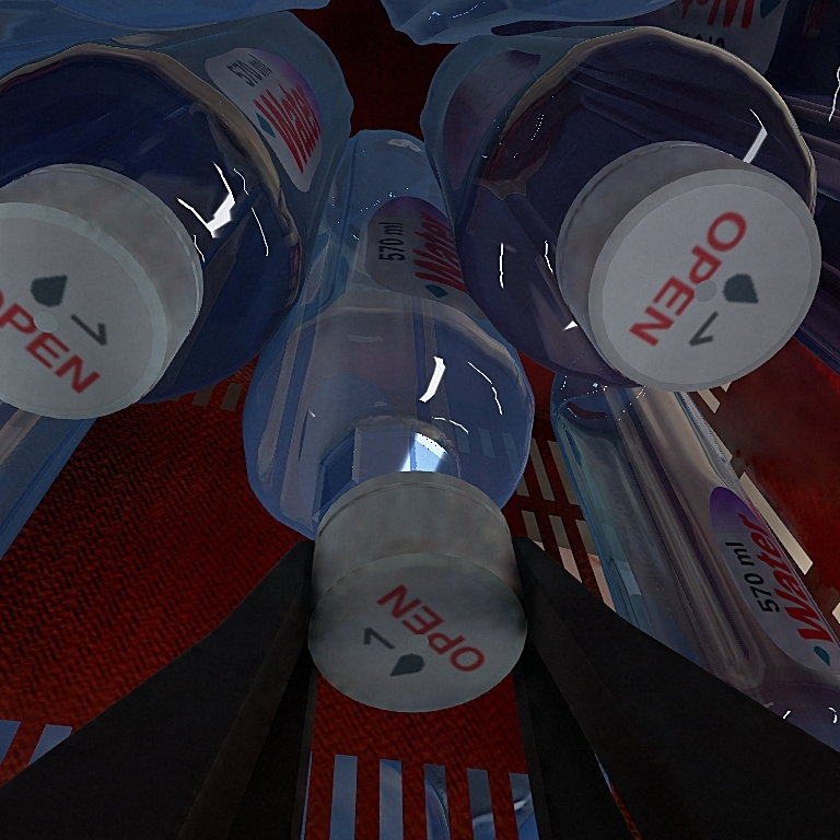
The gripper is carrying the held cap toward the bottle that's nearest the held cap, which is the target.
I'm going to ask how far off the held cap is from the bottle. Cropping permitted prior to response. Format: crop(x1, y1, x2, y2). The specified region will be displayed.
crop(280, 380, 610, 710)
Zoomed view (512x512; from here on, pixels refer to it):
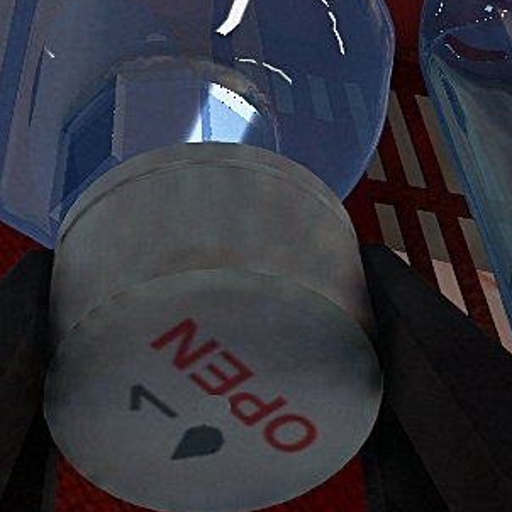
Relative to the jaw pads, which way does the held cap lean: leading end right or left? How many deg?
left, 1°
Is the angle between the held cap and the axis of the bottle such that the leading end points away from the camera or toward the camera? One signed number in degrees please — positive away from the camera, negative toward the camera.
2
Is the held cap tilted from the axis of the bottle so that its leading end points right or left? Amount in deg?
0°
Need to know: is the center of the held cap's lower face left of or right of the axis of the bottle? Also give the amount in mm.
right, 4 mm
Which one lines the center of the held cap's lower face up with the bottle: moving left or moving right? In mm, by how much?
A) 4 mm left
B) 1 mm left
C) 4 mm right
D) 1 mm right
A
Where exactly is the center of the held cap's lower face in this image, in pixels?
[206, 266]
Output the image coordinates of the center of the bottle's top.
[169, 244]
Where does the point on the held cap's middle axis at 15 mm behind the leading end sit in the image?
[212, 370]
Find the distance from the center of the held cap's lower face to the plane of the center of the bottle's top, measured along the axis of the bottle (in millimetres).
3 mm
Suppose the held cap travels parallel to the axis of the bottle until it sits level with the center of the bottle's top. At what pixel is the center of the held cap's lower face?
[205, 245]
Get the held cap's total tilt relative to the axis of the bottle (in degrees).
2°
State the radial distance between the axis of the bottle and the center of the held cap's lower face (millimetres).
4 mm
